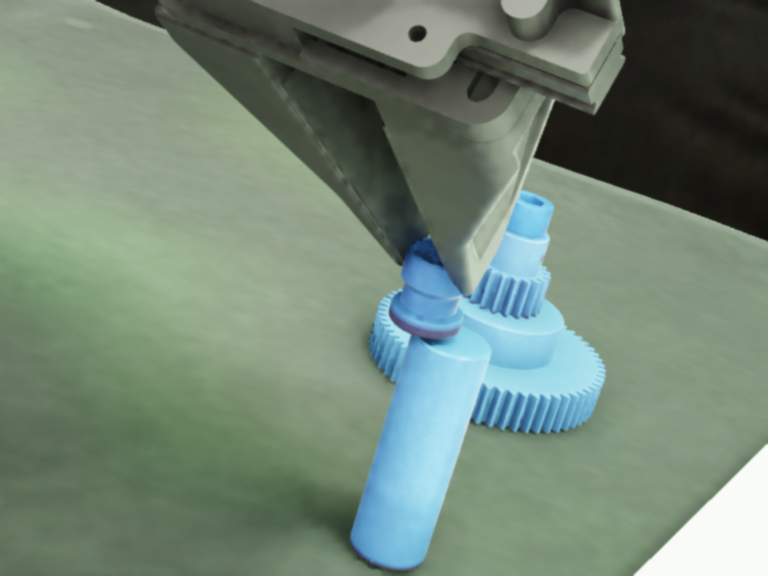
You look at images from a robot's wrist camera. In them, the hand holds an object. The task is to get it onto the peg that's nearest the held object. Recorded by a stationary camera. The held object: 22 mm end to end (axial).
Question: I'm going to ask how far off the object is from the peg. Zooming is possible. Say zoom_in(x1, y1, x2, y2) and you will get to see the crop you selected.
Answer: zoom_in(270, 210, 510, 450)
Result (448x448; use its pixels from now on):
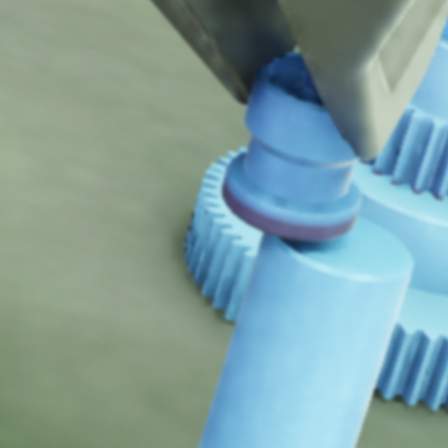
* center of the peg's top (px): (341, 240)
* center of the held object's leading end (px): (287, 208)
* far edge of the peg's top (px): (349, 211)
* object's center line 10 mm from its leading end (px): (309, 123)
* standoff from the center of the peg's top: 1.5 mm
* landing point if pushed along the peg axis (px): (283, 221)
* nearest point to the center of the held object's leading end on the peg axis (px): (345, 226)
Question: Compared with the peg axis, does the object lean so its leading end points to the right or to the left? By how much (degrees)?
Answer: 2° right
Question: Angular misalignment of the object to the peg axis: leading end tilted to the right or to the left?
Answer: right
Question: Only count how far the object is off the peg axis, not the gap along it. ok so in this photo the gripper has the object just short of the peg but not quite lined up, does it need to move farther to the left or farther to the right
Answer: farther to the right
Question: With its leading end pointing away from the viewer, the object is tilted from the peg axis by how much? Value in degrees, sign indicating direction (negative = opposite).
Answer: 4
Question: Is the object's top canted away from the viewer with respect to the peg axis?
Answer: no
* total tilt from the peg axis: 5°
